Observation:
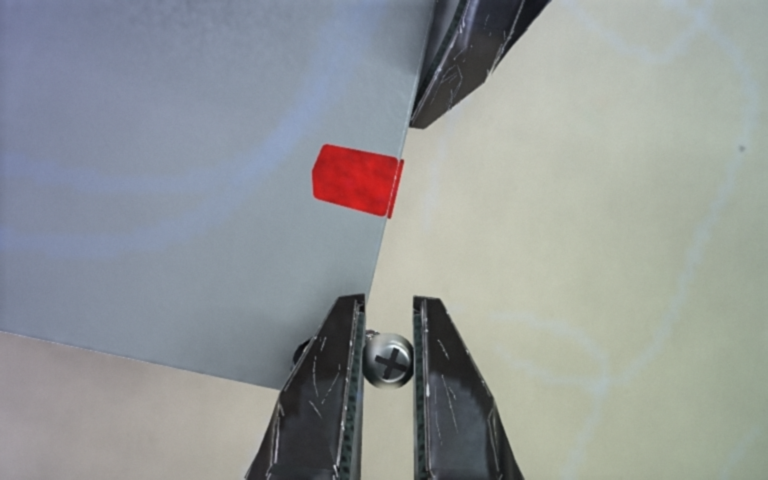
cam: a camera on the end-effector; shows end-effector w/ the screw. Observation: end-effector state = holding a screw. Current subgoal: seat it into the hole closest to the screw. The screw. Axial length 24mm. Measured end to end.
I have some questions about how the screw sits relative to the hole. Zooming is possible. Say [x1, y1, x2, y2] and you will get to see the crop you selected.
[240, 200, 520, 480]
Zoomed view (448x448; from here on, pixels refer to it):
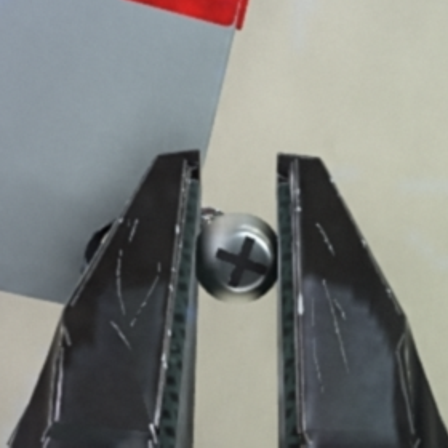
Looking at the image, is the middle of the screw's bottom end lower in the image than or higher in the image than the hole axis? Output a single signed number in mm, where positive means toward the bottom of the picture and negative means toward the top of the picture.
-3.5
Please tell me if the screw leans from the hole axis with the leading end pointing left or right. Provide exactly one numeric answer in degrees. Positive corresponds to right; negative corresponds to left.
0
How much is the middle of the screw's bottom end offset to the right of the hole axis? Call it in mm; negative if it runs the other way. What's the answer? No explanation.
7.6
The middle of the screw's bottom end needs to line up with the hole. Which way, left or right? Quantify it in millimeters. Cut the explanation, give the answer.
left, 7.6 mm
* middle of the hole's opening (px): (125, 263)
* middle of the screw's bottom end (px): (205, 227)
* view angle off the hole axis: 9 degrees
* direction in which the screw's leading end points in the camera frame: [-0.13, 0.01, 0.99]
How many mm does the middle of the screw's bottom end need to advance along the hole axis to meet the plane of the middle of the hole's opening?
Can't tell exactly when looking along the axis: about 0 to 8 mm. A side view would help.
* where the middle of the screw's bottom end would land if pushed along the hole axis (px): (204, 225)
